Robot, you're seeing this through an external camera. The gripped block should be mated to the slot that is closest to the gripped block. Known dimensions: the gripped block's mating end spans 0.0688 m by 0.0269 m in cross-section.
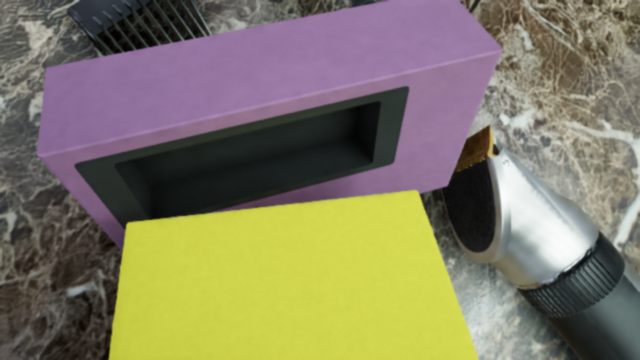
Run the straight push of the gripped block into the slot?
Not yet. Swing the gripped block's rear end 8° to the right, pivoting on its leading end. Turn it 3° anticlockwise, as seen from its rear end. Move the gripped block 3.1 mm toward the viewer. Then guide it straight in.
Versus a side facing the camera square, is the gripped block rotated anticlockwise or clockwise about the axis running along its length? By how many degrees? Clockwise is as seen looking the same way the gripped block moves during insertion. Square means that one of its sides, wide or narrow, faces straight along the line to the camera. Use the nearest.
clockwise, 1°
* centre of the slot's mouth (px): [261, 163]
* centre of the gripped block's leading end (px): [280, 231]
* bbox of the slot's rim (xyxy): [112, 100, 381, 221]
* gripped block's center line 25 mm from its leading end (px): [291, 328]
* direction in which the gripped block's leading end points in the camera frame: [-0.16, -0.79, 0.59]
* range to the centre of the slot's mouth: 12.0 cm
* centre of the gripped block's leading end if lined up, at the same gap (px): [279, 225]
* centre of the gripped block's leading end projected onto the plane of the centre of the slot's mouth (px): [262, 170]
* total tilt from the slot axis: 8°
